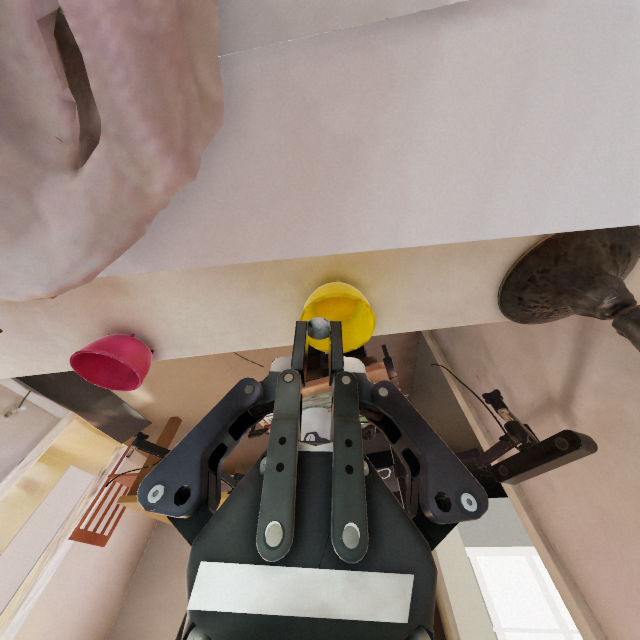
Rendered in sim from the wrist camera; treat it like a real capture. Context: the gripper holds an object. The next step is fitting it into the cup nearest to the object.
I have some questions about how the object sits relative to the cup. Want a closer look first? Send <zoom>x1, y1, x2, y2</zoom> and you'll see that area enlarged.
<zoom>200, 220, 420, 440</zoom>
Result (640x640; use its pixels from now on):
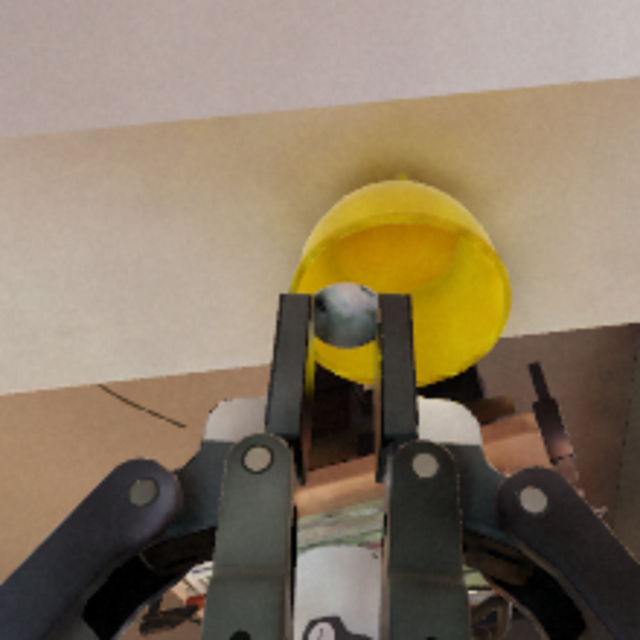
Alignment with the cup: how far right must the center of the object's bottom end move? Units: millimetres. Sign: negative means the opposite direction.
13.0
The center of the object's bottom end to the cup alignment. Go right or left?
right
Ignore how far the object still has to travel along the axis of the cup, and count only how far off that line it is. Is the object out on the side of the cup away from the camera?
No
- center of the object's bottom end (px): (346, 306)
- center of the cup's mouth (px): (399, 311)
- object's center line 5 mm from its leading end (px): (346, 321)
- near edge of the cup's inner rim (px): (399, 223)
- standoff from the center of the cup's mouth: 12.0 mm
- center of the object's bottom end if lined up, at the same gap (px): (401, 342)
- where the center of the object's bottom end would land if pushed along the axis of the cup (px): (347, 276)
